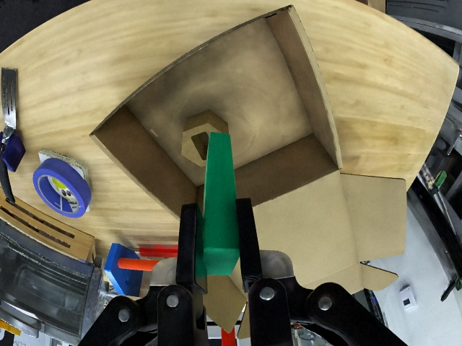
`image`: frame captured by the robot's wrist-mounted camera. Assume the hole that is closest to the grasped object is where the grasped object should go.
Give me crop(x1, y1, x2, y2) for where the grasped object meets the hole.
crop(80, 10, 350, 280)
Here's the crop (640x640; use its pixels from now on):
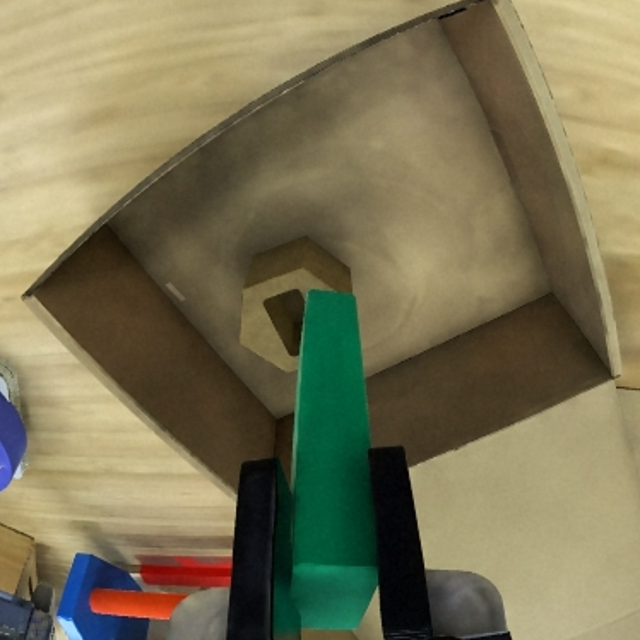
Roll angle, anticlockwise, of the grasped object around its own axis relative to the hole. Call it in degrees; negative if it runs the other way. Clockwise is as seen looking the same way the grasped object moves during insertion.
-28
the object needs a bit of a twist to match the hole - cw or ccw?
ccw
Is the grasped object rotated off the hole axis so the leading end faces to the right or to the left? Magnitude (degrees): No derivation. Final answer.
0°
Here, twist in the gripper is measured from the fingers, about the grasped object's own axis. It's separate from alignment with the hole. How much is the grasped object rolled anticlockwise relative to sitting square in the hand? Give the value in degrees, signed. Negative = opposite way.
-15
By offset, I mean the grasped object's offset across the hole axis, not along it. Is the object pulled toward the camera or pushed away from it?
pulled
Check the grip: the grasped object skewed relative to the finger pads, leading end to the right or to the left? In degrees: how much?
0°
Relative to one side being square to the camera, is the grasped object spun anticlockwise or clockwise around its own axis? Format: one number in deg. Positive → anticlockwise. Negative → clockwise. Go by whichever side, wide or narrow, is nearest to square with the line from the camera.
-7
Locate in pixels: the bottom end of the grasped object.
(326, 330)
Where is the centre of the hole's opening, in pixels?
(294, 324)
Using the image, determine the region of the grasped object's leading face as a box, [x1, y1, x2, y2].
[298, 287, 357, 368]
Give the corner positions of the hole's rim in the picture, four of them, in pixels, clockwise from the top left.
(260, 300), (298, 287), (326, 346), (290, 357)
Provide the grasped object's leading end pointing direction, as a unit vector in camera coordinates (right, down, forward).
[-0.05, -0.64, 0.77]
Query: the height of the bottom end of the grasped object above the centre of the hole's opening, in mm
33.5 mm
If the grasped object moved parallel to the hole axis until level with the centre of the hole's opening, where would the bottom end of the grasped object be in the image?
(325, 282)
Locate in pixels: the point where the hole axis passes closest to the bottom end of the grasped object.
(289, 376)
